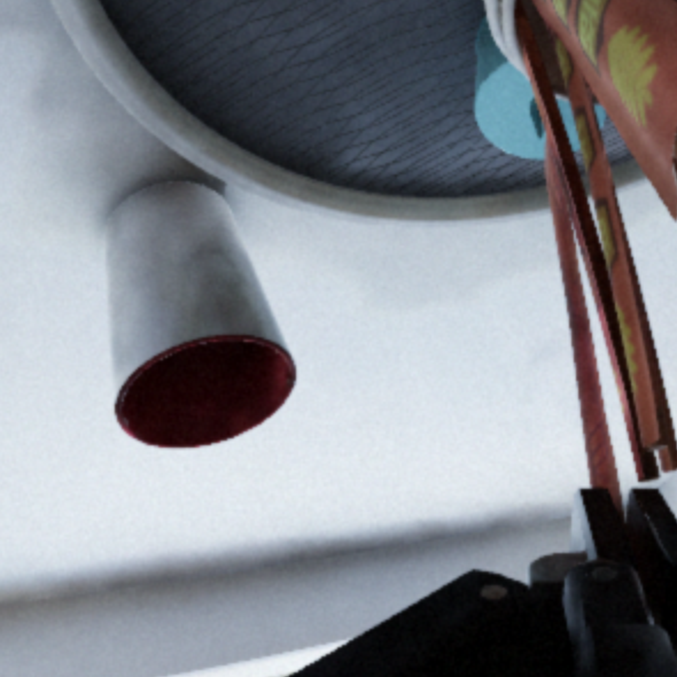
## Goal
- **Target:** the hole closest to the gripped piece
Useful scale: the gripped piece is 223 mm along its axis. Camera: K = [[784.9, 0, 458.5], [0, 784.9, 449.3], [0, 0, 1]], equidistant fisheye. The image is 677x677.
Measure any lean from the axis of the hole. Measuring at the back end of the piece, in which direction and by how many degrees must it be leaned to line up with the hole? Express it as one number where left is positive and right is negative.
+3.7°
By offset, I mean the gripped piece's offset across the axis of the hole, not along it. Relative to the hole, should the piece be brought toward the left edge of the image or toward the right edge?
It should be brought toward the left edge.
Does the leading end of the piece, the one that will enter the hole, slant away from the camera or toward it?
away
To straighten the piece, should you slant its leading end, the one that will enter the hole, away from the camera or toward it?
toward
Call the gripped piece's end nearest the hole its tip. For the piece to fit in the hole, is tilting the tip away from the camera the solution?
No
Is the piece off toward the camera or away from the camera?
away from the camera
